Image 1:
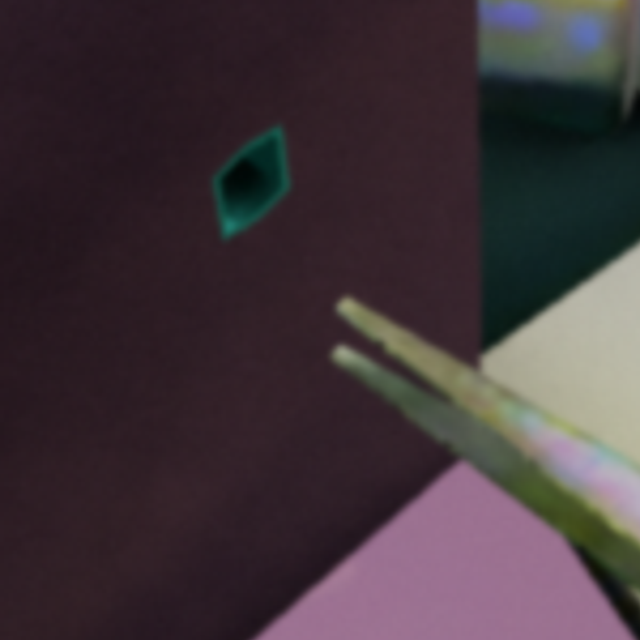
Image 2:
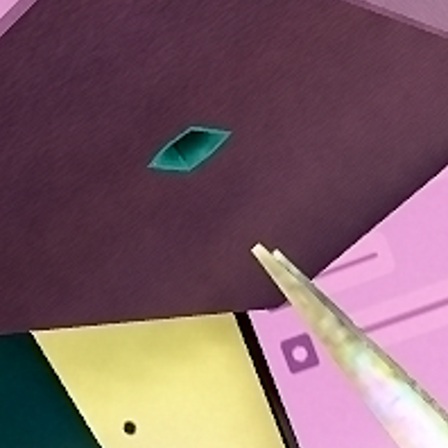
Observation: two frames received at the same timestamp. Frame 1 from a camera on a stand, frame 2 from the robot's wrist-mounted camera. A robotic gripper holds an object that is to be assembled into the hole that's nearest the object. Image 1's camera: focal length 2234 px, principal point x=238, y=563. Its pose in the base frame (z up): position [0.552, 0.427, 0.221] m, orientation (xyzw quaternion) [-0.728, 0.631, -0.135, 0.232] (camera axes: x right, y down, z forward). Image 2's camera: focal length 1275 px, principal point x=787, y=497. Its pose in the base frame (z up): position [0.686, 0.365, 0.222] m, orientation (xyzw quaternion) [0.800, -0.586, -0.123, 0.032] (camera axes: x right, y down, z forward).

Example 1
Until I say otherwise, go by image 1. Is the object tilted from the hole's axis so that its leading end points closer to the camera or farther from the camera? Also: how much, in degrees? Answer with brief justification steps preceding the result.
Leading end at x=338, y=327
20 mm back along its center line: x=532, y=455
If it were straight, that would be at x=517, y=468
The difference has a component of 4.7 px farther from the camera
At about 4.69 px/mm, that's 4.7 / 4.69 = 1.0 mm
Its tail end leans asin(1.0 / 20) = 3° that way, so its leading end points closer to the camera
Answer: Closer, 3°

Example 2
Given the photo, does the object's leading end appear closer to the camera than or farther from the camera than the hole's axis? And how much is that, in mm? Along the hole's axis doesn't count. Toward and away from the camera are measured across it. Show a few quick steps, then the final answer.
Image 1: leading end at x=338, y=327, hole at x=252, y=183
Image 2: leading end at x=264, y=249, hole at x=189, y=149
Let g be the gap along the axis, d the offset away from image 1's camera, and s the offset downward in image 1
s ≈ 5.0 mm
In image 1 it looks 12.6 mm out along the axis: 0.86 g + 0.52 d - 0.01 s = 12.6
In image 2 it looks 0.1 mm across the axis (right is positive): 0.79 d - 0.61 s = 0.1
Solving: g = 12.3 mm, d = 4.0 mm
Answer: Farther, 4.0 mm

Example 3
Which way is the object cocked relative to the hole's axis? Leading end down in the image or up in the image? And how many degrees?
Down, 4°

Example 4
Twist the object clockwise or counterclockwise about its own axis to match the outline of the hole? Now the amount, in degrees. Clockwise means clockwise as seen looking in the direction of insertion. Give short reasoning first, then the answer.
Across its leading end, its midline runs from x=332, y=331 to x=343, y=322
Matched to the hole, that would run from x=332, y=333 to x=343, y=321
So it's rolled about 12° clockwise
Answer: Counterclockwise, 12°
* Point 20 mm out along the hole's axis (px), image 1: x=425, y=316
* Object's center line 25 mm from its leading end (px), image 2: x=399, y=402
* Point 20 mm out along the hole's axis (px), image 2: x=292, y=287
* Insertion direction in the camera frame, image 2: [-0.58, -0.81, -0.07]
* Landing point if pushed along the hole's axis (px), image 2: x=203, y=166
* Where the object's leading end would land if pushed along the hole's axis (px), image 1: x=234, y=246
